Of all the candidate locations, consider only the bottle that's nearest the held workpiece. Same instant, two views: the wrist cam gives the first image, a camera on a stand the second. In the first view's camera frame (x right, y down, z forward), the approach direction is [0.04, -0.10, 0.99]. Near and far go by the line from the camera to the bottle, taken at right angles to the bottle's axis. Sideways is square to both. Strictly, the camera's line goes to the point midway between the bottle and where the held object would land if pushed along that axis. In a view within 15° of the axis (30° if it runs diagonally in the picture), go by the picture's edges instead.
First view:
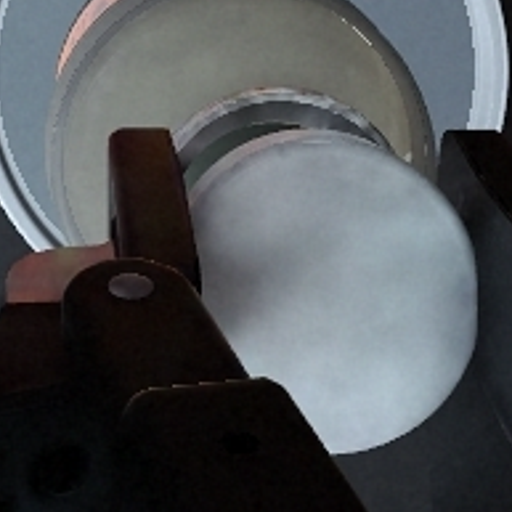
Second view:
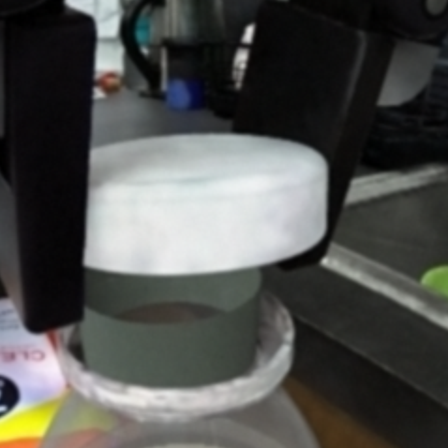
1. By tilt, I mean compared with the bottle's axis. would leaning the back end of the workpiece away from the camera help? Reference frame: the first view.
yes
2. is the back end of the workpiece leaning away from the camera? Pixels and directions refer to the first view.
no
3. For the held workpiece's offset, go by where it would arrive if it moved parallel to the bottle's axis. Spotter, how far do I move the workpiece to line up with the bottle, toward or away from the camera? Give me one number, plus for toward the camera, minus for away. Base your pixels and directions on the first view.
+2.6 mm
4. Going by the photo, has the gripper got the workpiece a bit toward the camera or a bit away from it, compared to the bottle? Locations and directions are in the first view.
A bit away from the camera, 2.6 mm.
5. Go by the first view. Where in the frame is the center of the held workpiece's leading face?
(311, 281)
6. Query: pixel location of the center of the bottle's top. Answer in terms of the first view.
(283, 230)
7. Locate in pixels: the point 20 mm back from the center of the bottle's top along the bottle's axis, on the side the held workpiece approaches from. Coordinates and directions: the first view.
(307, 272)
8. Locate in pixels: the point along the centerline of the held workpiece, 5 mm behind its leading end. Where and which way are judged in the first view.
(318, 290)
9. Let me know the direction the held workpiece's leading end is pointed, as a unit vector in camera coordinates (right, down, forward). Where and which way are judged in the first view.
[0.05, -0.03, 1.00]
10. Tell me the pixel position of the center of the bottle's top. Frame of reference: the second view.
(174, 317)
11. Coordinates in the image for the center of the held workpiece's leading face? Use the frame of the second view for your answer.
(187, 223)
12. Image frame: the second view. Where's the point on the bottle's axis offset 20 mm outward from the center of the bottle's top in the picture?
(169, 185)
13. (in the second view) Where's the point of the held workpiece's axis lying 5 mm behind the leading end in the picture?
(185, 186)
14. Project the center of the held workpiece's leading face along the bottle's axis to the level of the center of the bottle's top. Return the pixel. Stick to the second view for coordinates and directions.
(189, 321)
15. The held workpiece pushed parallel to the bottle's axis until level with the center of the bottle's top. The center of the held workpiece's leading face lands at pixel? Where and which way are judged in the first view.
(292, 248)
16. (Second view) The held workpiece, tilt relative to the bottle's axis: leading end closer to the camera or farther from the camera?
closer
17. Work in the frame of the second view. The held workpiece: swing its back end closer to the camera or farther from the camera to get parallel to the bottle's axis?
closer
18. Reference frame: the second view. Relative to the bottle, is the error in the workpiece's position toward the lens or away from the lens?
Toward the lens
